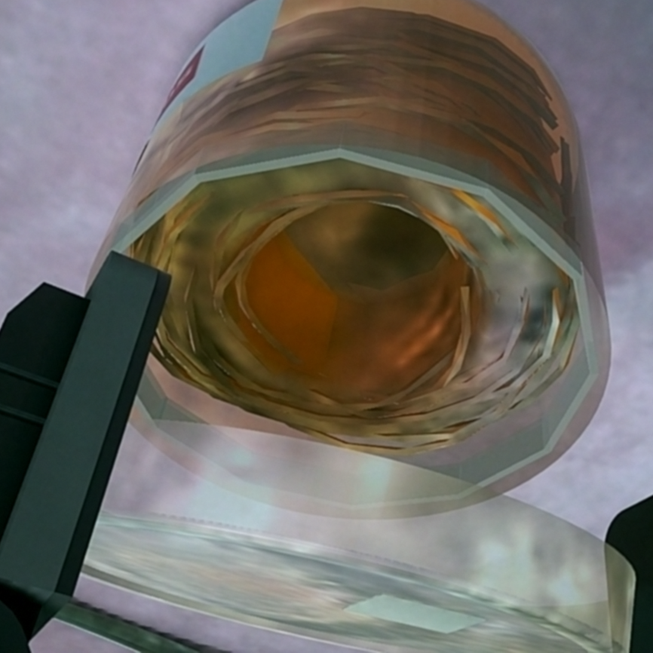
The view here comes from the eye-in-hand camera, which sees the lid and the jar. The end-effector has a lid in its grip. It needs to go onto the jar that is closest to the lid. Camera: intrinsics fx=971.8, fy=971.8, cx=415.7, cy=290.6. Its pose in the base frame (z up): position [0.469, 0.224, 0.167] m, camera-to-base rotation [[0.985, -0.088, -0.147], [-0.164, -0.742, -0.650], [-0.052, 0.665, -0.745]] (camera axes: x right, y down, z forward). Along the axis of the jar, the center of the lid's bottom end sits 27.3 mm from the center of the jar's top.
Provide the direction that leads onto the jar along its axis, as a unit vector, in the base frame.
[0.00, 0.00, -1.00]
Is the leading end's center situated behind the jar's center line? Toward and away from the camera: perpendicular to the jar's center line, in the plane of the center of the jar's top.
yes
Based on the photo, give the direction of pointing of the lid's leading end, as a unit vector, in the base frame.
[0.20, 0.34, -0.92]
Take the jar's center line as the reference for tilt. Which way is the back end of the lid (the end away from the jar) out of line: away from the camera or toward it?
Away from the camera
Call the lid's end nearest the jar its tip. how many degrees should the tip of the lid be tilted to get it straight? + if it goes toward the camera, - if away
-23°
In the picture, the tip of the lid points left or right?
right
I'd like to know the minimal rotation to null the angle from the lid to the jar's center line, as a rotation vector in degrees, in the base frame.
[-20, 12, 0]
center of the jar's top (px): (347, 360)
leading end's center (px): (326, 530)
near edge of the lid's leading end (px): (323, 443)
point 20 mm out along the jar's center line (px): (332, 458)
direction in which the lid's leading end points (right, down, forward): [0.19, -0.88, 0.44]
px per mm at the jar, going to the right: 6.2
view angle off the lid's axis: 79°
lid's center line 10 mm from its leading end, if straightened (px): (317, 592)
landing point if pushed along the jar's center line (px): (346, 391)
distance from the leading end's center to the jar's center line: 7 mm
